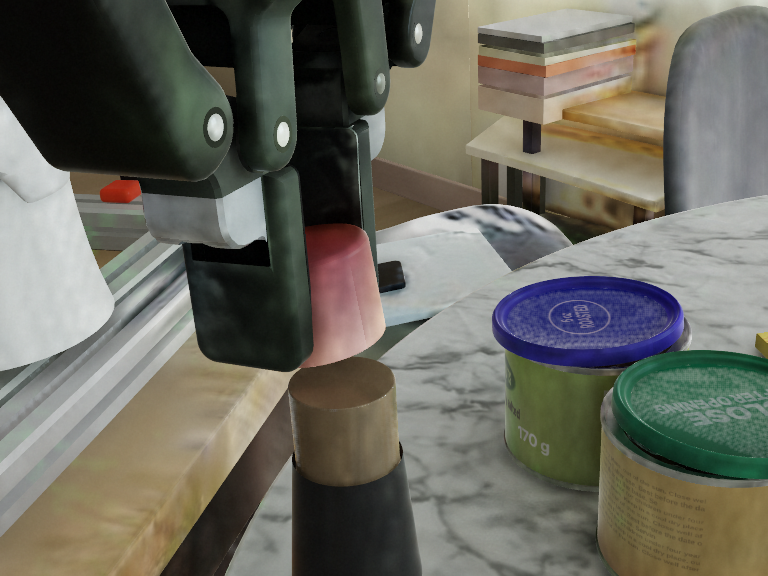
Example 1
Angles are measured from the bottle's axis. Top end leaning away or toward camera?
away
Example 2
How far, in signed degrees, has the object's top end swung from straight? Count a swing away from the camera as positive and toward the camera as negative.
+4°
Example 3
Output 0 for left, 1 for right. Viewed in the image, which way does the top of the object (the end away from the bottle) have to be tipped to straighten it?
1
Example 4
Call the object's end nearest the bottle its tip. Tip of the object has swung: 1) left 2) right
2
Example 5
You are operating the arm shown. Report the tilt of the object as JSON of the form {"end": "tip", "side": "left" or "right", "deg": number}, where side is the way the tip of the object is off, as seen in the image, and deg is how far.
{"end": "tip", "side": "right", "deg": 8}
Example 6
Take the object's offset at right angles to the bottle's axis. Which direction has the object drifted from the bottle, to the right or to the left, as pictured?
It has drifted to the left.
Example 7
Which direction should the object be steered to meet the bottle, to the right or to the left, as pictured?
It should be steered to the right.
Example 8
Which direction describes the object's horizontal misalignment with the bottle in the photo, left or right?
Left
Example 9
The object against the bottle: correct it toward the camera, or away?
toward the camera
